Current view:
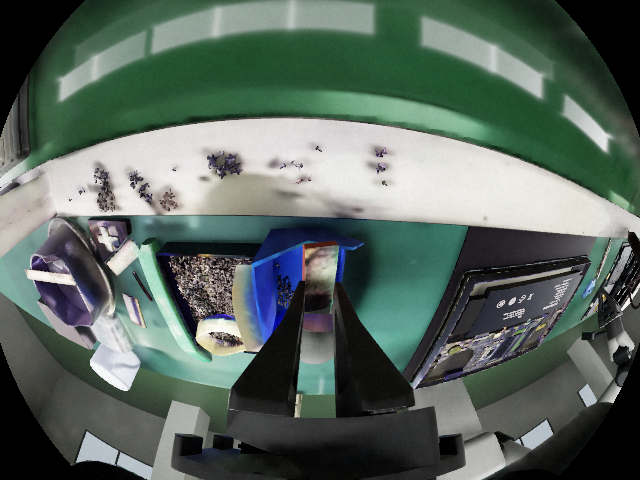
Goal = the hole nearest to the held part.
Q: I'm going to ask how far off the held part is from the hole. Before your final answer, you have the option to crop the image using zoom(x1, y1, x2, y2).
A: zoom(230, 220, 350, 340)
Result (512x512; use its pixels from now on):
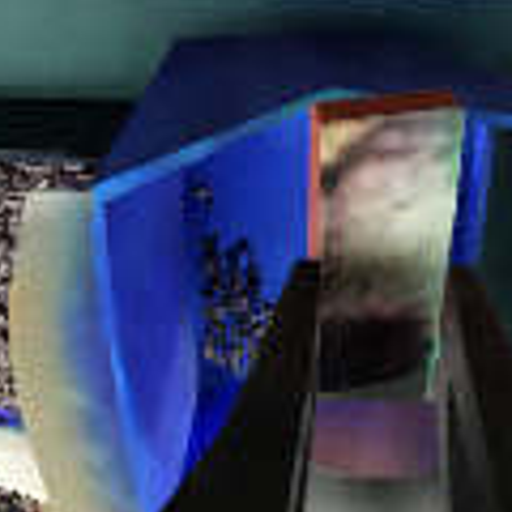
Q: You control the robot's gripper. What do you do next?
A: Turn the held part 15° clockwise, as seen from its tail end. Then push it straight in.
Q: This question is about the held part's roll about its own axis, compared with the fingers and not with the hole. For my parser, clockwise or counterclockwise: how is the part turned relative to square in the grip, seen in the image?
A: counterclockwise
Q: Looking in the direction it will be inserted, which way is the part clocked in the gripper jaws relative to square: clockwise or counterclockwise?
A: Counterclockwise
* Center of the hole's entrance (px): (370, 383)
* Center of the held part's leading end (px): (371, 372)
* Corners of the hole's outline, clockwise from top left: (306, 366), (433, 368), (437, 401), (305, 398)
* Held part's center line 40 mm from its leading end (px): (385, 152)
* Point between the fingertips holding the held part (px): (382, 284)
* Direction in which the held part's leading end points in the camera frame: [-0.05, 0.87, 0.49]
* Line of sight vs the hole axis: 45°
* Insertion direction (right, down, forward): [-0.07, 0.88, 0.47]
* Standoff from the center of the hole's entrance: 2.2 mm
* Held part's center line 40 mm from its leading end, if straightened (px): (391, 149)
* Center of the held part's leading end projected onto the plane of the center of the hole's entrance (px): (370, 382)
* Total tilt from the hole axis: 2°
